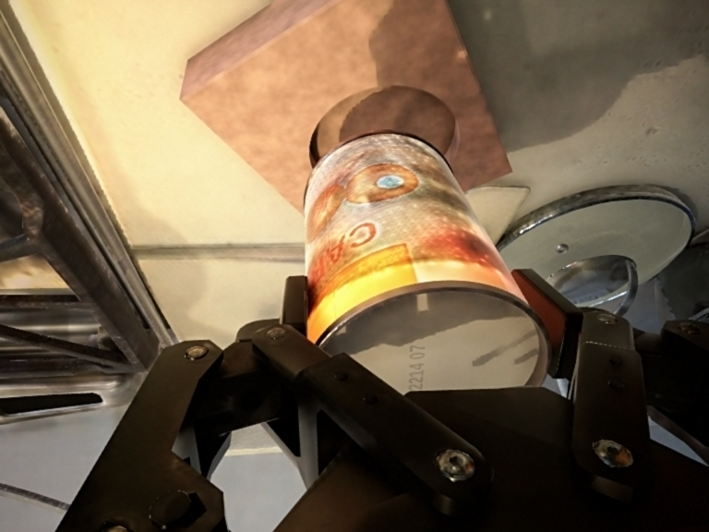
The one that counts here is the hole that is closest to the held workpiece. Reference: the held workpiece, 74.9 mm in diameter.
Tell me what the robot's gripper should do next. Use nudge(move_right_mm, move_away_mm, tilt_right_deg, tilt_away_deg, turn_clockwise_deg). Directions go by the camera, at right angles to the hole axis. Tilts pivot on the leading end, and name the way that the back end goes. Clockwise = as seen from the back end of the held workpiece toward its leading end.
nudge(6.5, 0.1, -4, 18, 0)
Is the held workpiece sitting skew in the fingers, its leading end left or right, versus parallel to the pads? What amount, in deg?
0 degrees
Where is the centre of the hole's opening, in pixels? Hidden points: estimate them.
[384, 152]
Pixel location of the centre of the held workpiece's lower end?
[380, 203]
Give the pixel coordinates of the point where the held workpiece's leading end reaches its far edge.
[391, 263]
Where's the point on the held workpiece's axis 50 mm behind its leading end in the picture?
[396, 265]
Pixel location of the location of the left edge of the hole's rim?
[311, 165]
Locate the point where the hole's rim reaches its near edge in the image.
[374, 87]
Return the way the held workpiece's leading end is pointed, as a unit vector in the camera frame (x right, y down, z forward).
[-0.09, -0.60, 0.79]
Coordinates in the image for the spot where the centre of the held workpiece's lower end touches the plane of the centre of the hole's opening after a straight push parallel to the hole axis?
[372, 154]
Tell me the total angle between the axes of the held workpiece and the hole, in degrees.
18 degrees
